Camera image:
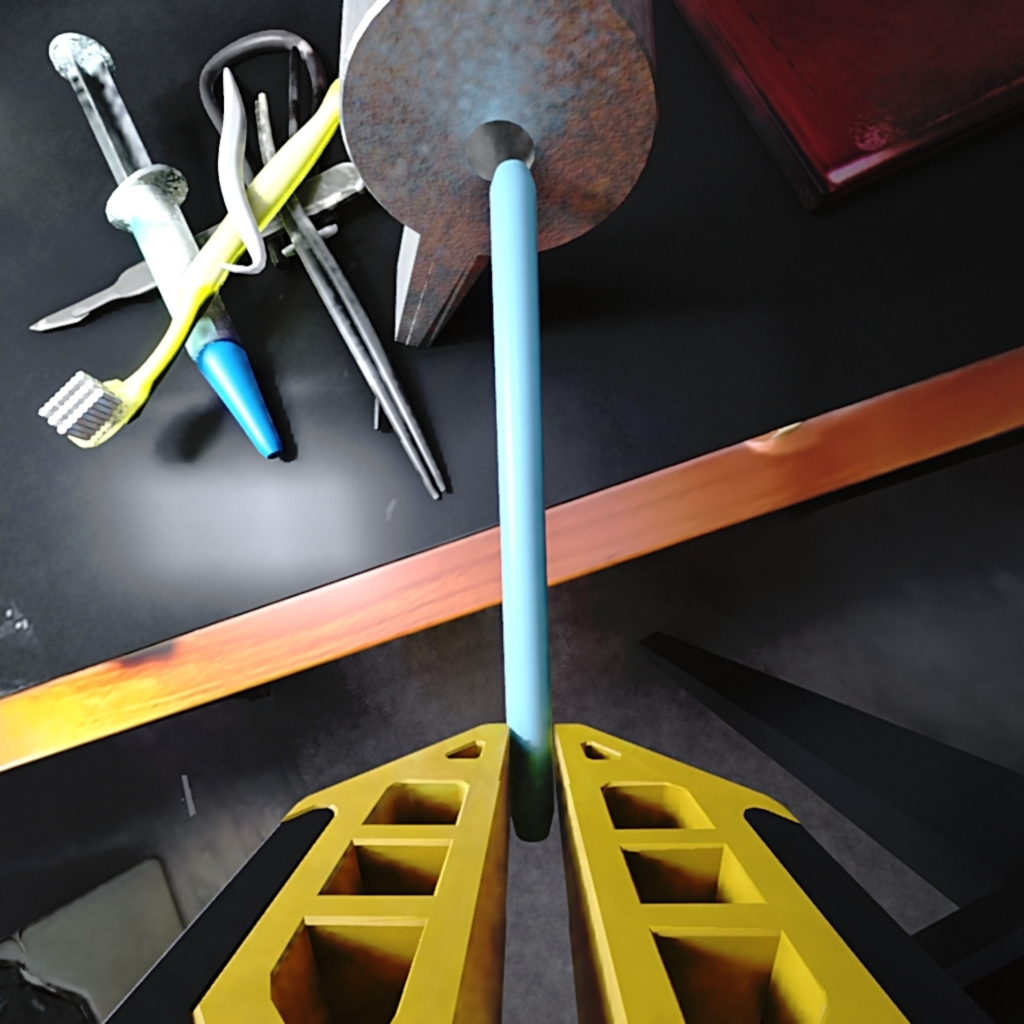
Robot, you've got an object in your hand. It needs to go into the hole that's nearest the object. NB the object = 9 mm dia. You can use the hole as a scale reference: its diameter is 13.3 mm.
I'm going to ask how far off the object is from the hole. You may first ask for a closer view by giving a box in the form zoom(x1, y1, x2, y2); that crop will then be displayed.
zoom(320, 10, 640, 330)
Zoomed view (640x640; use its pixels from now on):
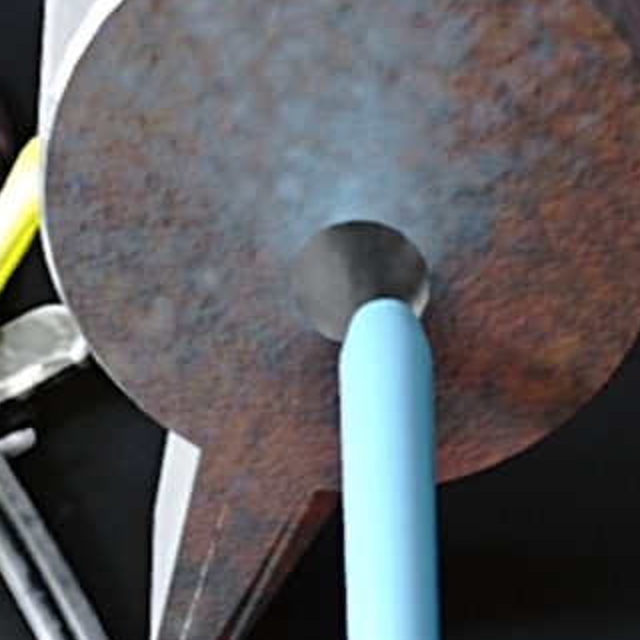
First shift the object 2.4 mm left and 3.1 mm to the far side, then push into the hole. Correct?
Not yet. That move goes the wrong way. Tilt the object's tail end 4° to the near side, pivoting on its leading end. Shift the object 2.4 mm left and 3.1 mm to the near side. Then slide it straight in.
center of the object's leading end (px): [385, 328]
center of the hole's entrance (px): [360, 286]
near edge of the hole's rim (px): [358, 218]
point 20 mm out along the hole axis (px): [361, 470]
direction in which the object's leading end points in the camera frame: [-0.03, -0.99, 0.10]
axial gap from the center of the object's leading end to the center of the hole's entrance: 1.6 mm
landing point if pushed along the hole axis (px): [385, 314]
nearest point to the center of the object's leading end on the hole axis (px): [360, 300]
